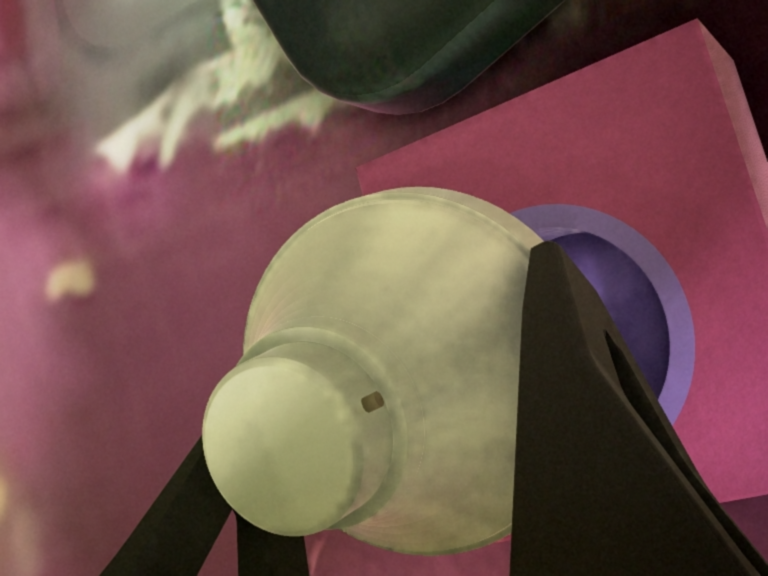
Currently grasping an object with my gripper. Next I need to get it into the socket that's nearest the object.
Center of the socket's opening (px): (551, 343)
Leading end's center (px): (420, 366)
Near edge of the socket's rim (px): (667, 324)
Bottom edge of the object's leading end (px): (459, 539)
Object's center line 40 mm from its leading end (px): (305, 432)
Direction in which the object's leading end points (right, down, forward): [0.40, -0.13, 0.91]
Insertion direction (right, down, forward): [0.50, 0.00, 0.86]
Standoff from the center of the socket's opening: 0.0930 m
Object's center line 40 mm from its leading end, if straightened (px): (272, 391)
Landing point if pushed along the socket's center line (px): (594, 337)
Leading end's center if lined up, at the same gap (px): (361, 374)
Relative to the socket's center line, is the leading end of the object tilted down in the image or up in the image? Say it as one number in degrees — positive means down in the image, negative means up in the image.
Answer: -8.2
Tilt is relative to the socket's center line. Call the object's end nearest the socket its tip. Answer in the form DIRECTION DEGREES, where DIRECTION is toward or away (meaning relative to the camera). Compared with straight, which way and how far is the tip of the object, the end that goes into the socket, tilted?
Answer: away 5.4
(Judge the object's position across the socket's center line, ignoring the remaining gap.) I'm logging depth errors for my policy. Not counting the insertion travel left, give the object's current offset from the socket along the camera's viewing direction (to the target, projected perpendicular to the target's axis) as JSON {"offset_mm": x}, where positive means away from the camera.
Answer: {"offset_mm": -11.5}
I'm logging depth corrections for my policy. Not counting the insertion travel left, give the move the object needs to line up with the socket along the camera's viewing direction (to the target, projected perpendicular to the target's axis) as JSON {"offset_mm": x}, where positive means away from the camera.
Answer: {"offset_mm": 11.5}
